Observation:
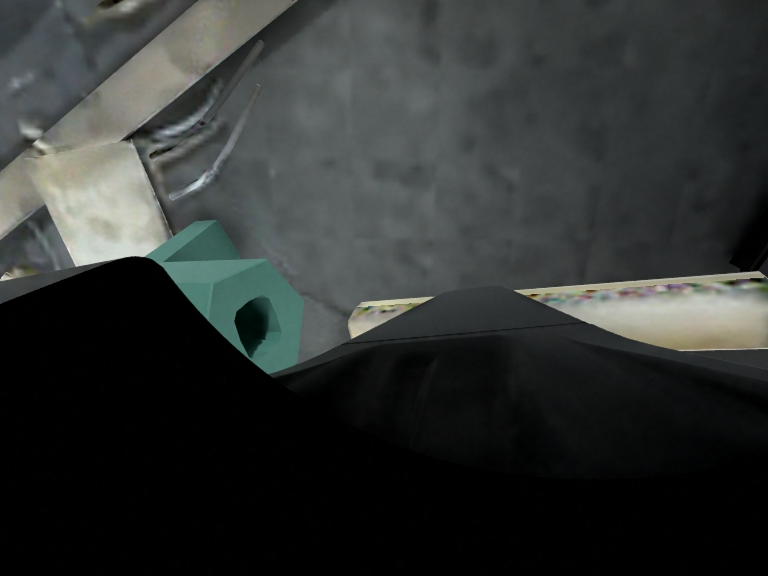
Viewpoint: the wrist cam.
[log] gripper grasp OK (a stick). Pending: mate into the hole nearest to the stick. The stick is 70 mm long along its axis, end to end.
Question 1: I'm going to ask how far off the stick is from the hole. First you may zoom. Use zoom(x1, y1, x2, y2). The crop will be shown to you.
zoom(190, 200, 410, 420)
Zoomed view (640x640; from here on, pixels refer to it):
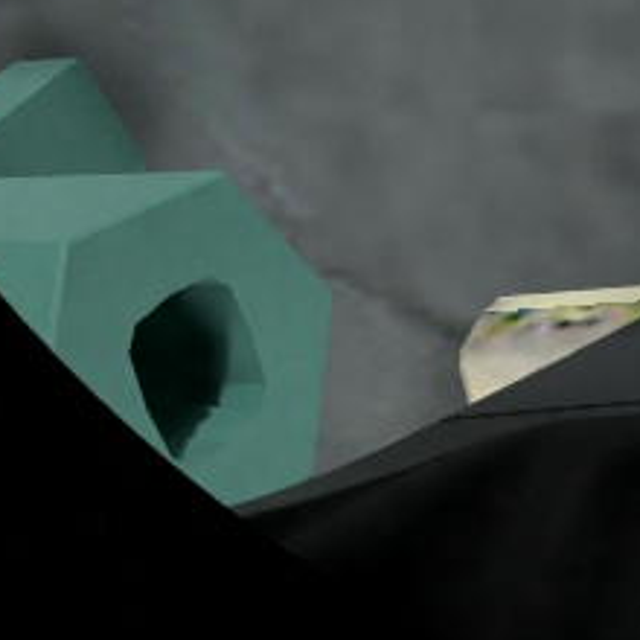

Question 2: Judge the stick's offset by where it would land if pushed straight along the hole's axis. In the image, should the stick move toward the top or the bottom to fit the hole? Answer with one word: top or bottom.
bottom

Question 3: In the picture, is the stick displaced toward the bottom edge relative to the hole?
No

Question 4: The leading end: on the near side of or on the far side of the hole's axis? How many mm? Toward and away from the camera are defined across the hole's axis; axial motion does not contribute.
far side, 7.7 mm

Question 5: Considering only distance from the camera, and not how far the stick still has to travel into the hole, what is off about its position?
It is too far from the camera

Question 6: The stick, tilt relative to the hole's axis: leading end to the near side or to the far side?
near side

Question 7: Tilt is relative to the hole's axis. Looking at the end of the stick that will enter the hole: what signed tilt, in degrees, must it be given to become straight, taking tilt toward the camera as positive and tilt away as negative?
-9°
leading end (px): (486, 379)
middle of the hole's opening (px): (201, 370)
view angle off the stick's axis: 62°
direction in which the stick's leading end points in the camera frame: [-0.91, 0.08, 0.41]
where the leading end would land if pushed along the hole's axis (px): (276, 363)
